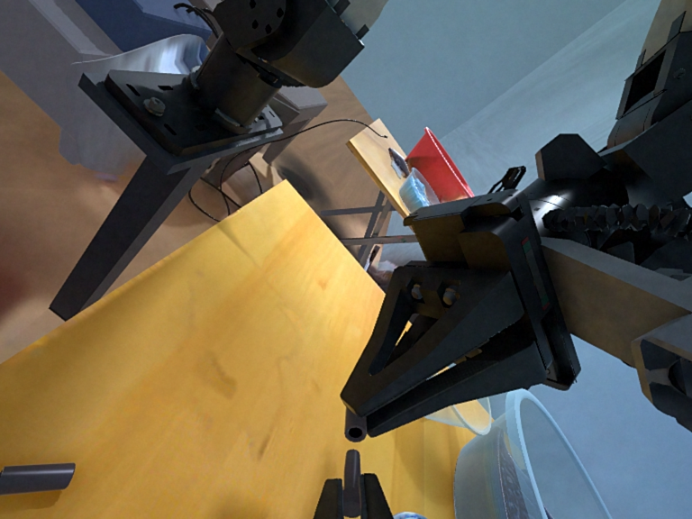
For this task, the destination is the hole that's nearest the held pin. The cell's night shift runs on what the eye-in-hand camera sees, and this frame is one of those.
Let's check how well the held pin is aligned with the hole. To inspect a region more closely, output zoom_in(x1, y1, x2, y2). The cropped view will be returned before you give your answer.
zoom_in(250, 329, 440, 519)
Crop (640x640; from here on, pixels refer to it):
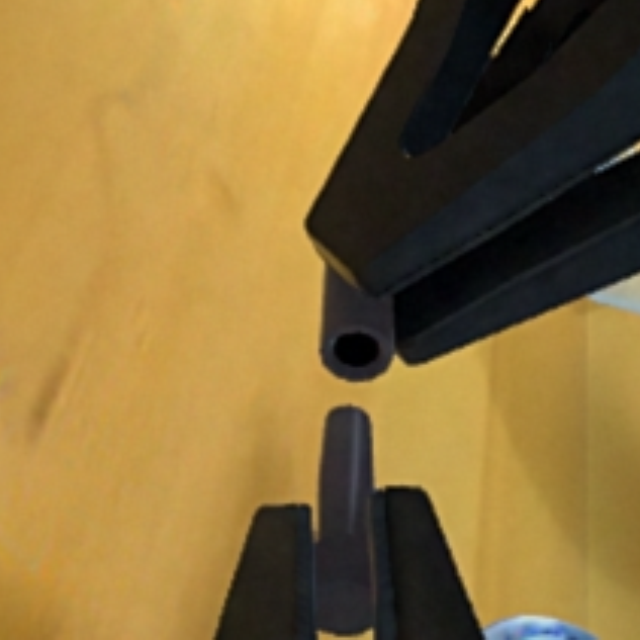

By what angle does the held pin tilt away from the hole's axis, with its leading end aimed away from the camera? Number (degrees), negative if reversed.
0

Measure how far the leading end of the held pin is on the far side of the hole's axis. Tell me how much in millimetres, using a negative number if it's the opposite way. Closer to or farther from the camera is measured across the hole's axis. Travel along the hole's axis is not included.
-10
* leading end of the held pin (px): (347, 422)
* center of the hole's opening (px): (356, 354)
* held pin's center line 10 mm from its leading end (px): (344, 531)
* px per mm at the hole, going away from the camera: 6.8
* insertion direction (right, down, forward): [0.05, -0.30, 0.95]
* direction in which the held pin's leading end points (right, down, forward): [0.05, -0.31, 0.95]
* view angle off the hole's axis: 48 degrees
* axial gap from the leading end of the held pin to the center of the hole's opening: 17 mm
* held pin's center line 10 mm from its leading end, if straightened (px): (345, 531)
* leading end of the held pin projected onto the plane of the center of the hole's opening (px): (351, 281)
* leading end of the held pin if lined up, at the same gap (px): (353, 502)
